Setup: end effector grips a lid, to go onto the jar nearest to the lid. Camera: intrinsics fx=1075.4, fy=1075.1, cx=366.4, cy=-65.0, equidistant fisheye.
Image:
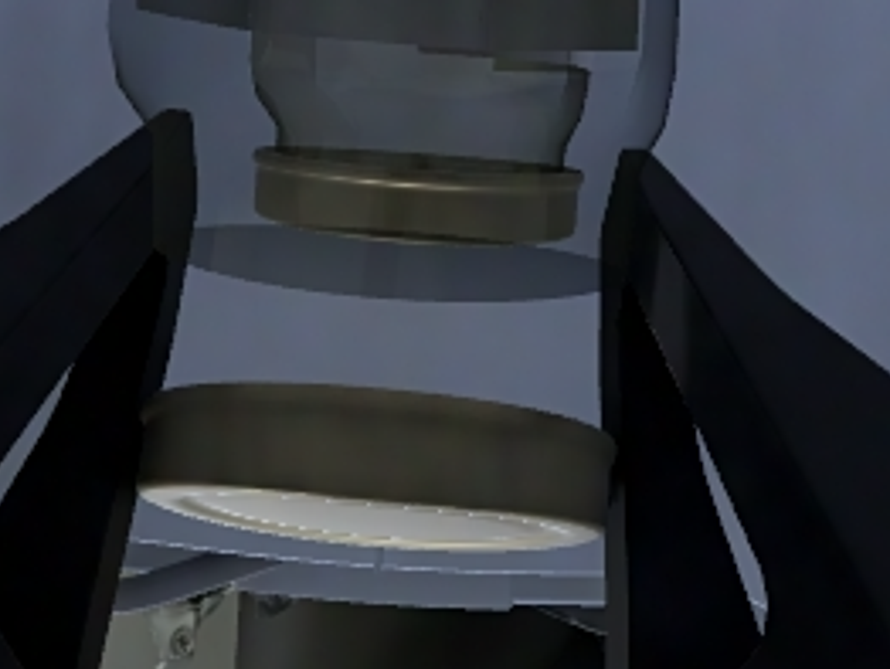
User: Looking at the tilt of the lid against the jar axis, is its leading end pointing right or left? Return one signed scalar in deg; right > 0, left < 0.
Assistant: +1
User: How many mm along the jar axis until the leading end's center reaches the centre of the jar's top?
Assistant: 21 mm
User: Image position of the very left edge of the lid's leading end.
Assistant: (146, 410)
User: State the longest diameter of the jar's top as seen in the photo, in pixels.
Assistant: 477 px
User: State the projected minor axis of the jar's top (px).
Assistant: 70 px
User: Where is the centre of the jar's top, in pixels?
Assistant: (389, 257)
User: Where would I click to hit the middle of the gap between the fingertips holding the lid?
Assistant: (402, 174)
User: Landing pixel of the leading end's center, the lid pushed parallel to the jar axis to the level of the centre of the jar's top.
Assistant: (394, 238)
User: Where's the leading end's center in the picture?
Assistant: (378, 438)
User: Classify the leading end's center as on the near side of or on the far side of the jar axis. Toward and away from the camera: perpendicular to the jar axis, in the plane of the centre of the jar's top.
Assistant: far side
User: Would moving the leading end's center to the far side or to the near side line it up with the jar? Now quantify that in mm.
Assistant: near side, 14 mm
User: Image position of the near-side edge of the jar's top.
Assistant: (385, 299)
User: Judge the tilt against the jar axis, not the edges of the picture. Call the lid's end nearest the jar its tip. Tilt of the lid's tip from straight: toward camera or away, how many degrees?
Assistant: Away, 28°
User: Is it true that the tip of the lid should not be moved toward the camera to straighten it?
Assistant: No
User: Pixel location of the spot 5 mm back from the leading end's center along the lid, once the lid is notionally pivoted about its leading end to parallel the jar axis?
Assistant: (374, 483)
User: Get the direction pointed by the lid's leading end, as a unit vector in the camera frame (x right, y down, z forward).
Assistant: [0.09, -0.79, 0.60]
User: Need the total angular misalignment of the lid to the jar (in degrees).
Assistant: 28 degrees
